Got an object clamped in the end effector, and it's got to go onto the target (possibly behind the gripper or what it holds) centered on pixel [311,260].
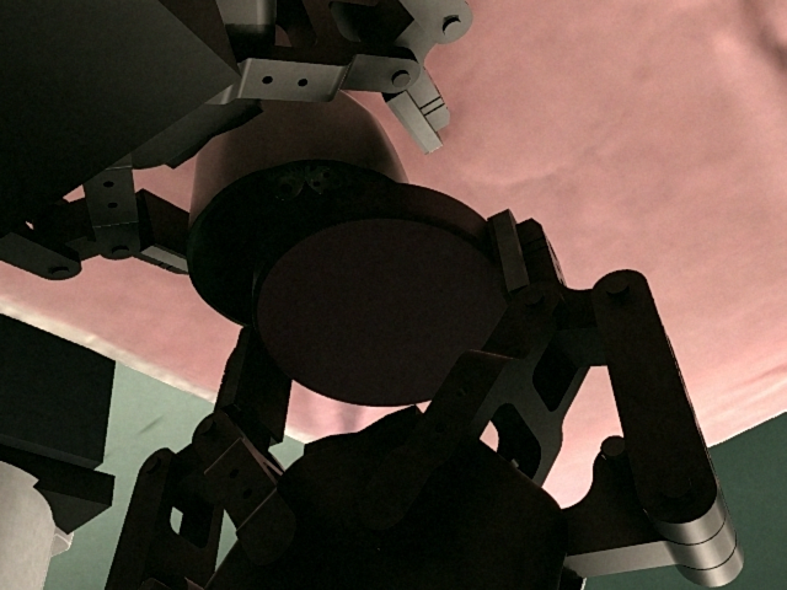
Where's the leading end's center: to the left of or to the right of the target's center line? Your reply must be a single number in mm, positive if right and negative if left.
20.5

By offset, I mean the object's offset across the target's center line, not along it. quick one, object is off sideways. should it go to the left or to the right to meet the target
to the left

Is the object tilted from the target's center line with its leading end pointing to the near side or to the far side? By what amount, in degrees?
9° to the far side

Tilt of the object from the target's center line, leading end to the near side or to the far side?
Far side

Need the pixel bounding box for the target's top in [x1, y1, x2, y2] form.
[186, 161, 429, 336]

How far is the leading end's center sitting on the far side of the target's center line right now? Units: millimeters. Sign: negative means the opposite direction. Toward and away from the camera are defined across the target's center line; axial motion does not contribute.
11.2

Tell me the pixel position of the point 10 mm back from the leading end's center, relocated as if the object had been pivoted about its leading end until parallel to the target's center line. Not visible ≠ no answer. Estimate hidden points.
(389, 319)

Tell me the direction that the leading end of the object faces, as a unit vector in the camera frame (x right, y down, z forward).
[-0.01, -0.64, 0.77]

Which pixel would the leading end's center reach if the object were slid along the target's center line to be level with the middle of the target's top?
(378, 271)

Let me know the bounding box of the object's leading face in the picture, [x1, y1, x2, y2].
[253, 181, 514, 383]

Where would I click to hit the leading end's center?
(384, 295)

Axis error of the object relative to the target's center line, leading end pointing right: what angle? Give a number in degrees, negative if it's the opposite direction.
10

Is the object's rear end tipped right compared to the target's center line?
No

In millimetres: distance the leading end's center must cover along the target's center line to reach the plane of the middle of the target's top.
10.9 mm

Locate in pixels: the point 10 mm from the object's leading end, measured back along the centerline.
(383, 316)
